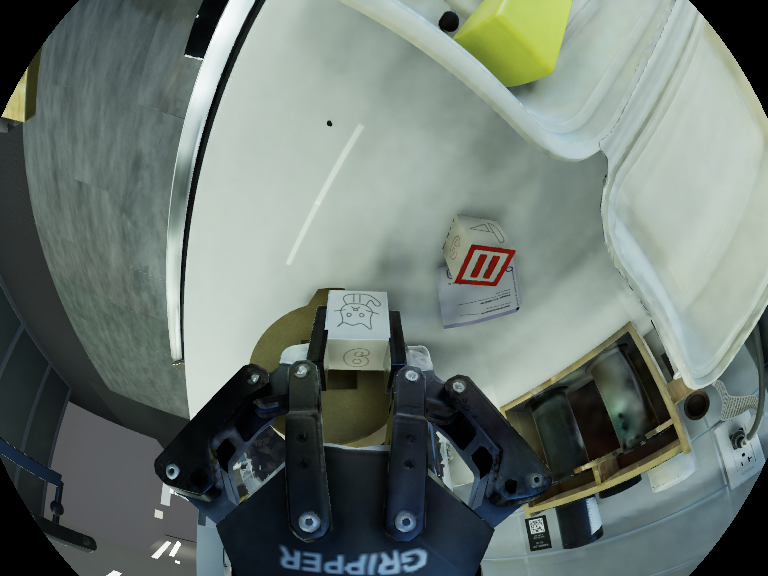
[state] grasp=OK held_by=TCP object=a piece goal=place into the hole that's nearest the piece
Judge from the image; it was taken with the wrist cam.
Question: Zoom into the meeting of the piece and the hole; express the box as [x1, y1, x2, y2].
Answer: [230, 270, 410, 450]
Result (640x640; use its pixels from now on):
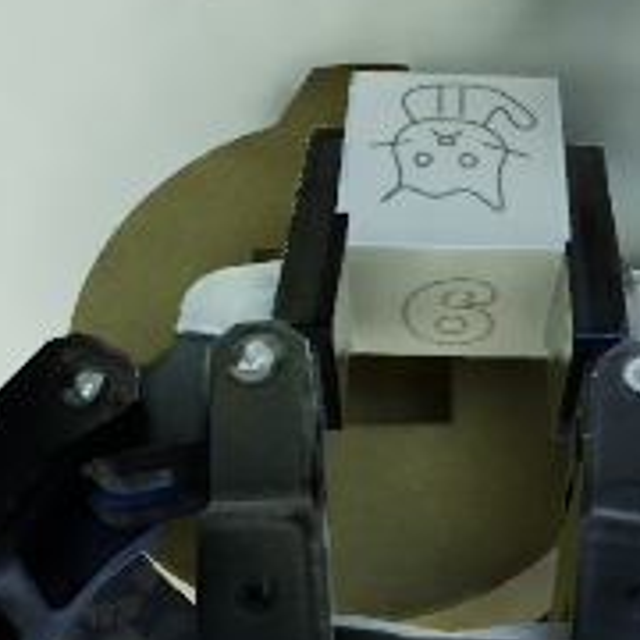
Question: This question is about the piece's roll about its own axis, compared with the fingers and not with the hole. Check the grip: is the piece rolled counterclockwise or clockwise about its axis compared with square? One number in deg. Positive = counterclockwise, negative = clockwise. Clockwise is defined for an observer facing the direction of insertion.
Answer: +1
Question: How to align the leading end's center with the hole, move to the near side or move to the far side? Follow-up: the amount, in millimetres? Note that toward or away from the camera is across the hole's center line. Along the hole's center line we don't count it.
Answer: 1.9 mm to the near side
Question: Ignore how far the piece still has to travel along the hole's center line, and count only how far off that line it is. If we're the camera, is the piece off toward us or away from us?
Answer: away from us
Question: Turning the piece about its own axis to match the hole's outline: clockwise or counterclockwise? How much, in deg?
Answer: 2° counterclockwise
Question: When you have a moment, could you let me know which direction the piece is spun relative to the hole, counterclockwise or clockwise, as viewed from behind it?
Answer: Clockwise
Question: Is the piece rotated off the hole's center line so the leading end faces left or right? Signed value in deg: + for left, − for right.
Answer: +3
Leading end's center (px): [447, 272]
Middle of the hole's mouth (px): [346, 332]
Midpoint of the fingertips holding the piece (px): [452, 186]
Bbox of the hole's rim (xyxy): [237, 244, 453, 426]
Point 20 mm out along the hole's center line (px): [330, 265]
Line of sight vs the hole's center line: 30°
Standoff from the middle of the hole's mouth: 10.6 mm
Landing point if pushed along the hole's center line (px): [450, 307]
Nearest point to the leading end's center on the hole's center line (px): [338, 298]
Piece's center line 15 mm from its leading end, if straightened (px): [443, 216]
